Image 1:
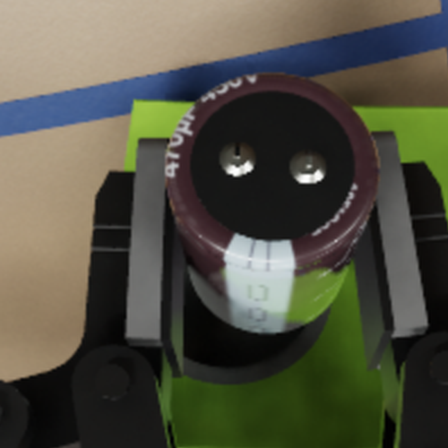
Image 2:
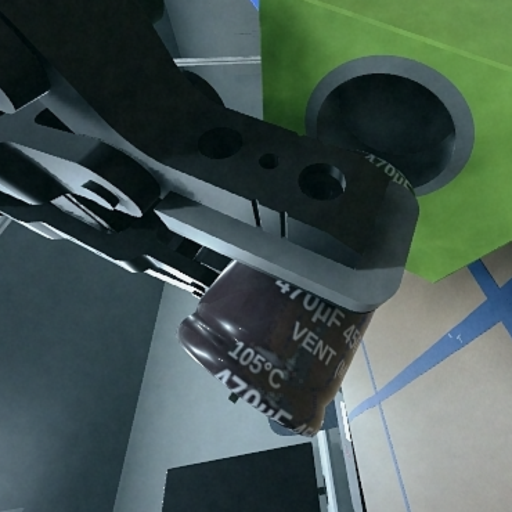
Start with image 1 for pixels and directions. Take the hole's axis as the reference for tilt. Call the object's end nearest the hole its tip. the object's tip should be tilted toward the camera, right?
yes
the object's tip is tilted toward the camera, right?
no
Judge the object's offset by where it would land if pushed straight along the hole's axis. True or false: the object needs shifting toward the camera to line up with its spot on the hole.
True
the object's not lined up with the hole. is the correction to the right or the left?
to the left
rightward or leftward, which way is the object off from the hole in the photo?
rightward
